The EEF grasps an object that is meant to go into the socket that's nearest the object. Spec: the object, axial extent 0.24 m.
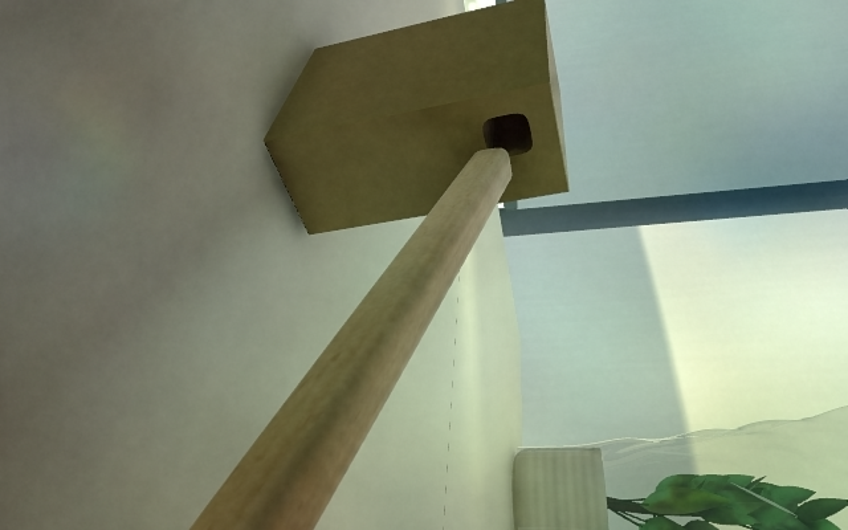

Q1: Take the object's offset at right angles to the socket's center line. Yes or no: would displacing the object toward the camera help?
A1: Yes

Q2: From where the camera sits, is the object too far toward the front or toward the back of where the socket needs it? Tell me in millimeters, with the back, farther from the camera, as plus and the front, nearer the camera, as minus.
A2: +4.9 mm

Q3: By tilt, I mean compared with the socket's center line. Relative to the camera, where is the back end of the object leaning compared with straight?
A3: Toward the camera

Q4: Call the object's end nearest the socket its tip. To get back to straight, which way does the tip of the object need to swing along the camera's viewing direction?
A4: Toward the camera

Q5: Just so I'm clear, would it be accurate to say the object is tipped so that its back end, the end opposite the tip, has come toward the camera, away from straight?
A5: Yes

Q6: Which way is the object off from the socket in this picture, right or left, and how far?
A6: Left, 2.7 mm

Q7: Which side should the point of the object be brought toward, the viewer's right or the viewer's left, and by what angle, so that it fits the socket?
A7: The viewer's left, 10°
